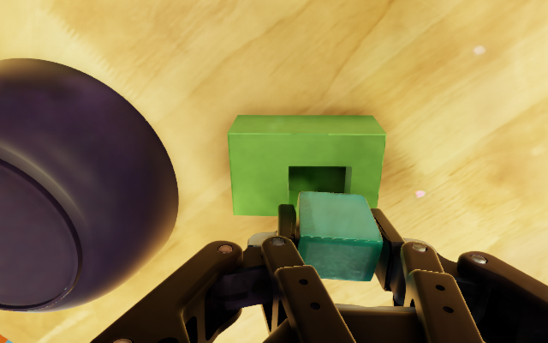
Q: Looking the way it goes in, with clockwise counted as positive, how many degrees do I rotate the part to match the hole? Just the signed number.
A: -4.7

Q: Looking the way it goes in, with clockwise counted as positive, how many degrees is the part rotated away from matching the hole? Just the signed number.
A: +4.7

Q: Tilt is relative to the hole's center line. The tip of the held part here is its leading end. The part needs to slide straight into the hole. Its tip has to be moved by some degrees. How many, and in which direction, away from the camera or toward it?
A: 5.1 degrees, away from the camera.

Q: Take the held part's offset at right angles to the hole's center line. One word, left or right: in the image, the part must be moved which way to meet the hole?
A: left

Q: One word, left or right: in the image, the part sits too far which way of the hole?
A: right

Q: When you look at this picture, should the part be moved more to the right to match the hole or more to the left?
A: left

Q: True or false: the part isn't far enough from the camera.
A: False

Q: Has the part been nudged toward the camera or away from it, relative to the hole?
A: Away from it
